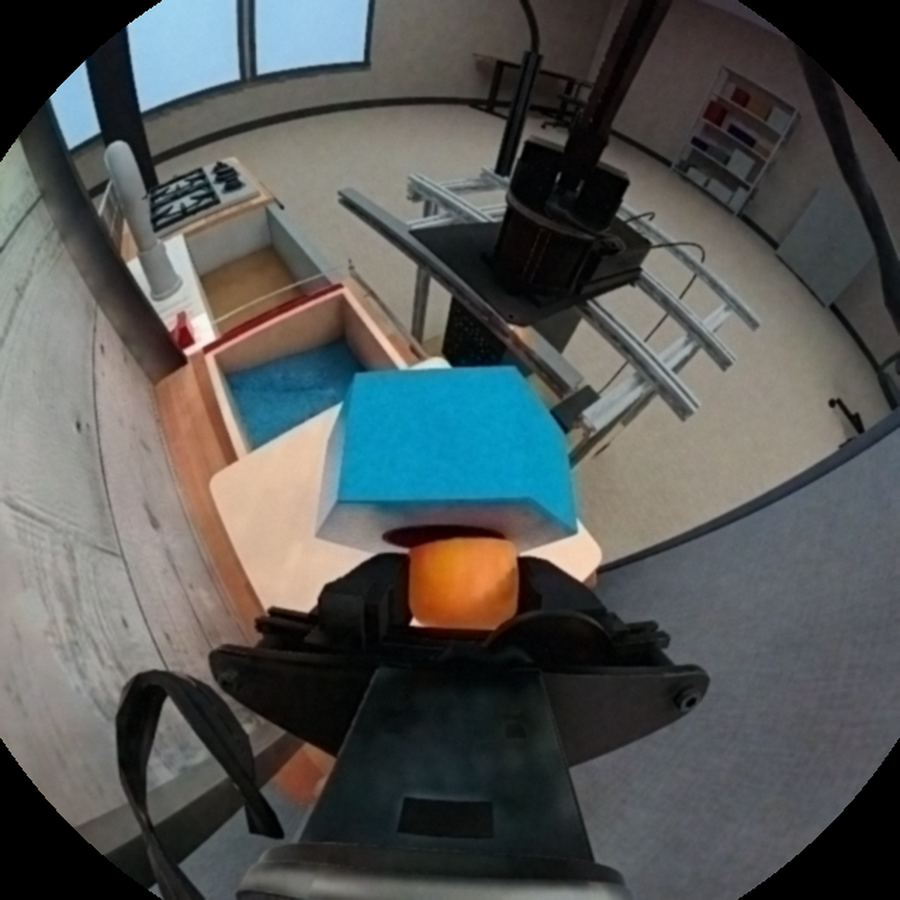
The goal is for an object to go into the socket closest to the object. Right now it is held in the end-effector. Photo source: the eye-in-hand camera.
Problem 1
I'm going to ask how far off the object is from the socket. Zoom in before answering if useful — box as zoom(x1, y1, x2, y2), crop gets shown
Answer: zoom(370, 440, 620, 690)
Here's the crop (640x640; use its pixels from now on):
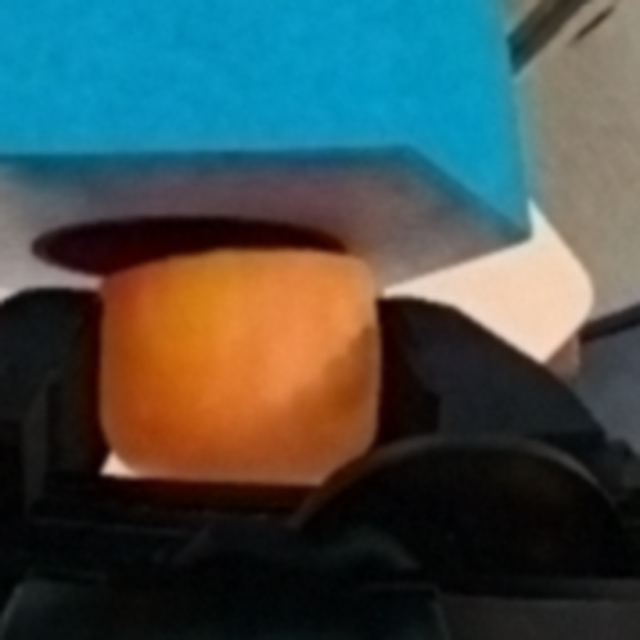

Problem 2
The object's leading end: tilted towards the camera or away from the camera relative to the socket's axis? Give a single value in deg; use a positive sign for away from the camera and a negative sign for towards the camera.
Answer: -1
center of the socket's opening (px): (187, 256)
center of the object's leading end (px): (232, 270)
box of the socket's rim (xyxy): [44, 219, 330, 283]
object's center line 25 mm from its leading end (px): (246, 459)
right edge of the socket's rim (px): (329, 254)
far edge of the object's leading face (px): (230, 292)
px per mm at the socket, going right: 7.7
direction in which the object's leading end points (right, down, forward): [-0.06, -0.89, 0.44]
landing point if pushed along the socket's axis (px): (232, 258)
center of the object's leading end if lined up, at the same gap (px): (187, 267)
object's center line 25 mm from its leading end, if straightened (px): (234, 460)
